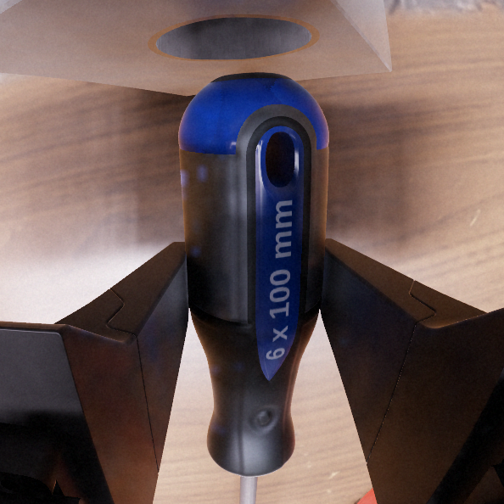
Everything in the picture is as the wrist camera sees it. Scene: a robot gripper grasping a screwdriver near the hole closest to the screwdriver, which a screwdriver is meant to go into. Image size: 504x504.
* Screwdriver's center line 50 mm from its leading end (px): [255, 280]
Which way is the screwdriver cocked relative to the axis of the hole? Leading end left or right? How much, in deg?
Right, 2 degrees
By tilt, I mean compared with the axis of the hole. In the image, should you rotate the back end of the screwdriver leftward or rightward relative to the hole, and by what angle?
Rightward, 2°
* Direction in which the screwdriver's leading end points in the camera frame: [-0.05, -0.96, -0.29]
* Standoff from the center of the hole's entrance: 7.3 mm
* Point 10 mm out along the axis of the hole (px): [237, 84]
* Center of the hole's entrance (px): [234, 42]
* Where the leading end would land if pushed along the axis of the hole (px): [249, 41]
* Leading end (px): [251, 72]
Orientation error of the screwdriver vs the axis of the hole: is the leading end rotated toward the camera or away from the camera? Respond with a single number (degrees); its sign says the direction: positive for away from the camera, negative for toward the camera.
-9
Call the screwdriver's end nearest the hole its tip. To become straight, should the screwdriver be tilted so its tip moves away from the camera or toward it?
It should be tilted so its tip moves away from the camera.
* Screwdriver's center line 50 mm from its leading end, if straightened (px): [261, 293]
